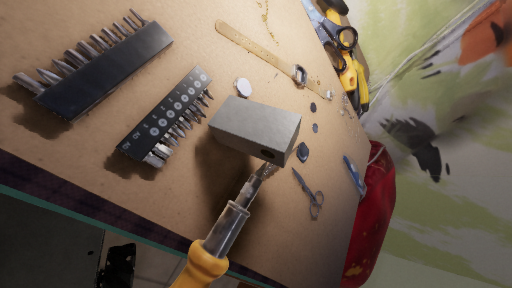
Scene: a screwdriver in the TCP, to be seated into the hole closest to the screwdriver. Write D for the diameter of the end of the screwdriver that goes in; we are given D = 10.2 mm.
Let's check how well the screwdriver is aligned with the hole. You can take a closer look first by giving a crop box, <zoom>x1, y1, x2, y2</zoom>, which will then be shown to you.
<zoom>210, 130, 310, 230</zoom>
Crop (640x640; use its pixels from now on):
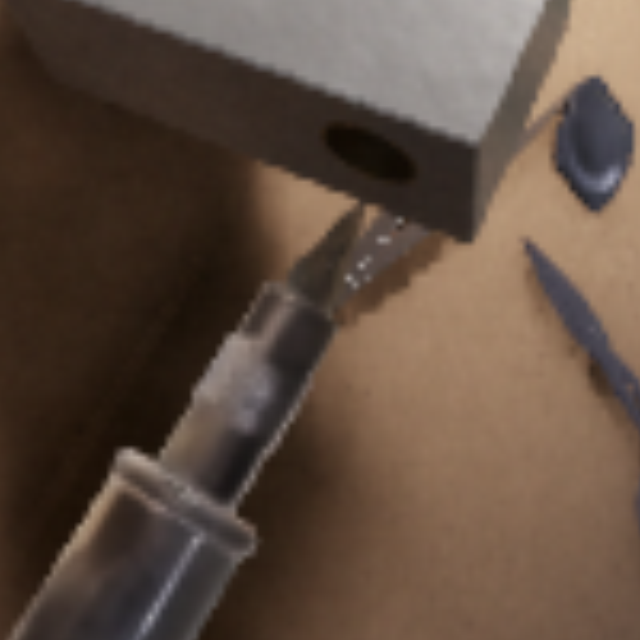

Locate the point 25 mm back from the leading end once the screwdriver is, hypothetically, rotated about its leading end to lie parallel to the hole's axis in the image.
(271, 390)

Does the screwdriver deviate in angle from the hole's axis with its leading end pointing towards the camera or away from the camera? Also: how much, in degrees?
6.8 deg towards

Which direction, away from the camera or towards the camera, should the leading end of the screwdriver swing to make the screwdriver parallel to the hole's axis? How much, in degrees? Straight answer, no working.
6.8 deg away

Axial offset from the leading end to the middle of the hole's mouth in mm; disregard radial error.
3.3 mm

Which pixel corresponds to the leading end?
(363, 205)

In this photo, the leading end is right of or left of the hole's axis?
right

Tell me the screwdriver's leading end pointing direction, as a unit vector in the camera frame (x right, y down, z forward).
[0.52, -0.80, 0.30]

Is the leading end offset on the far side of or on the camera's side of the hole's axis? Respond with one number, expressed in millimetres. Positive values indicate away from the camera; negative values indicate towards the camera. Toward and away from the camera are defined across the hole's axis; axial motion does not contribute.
7.3

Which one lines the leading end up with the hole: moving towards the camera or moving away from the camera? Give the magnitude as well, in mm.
7.3 mm towards

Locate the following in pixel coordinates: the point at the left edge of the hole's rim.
(324, 131)

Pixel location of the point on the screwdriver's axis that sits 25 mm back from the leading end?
(255, 384)

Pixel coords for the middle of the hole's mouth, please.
(368, 154)

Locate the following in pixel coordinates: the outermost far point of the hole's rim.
(360, 171)
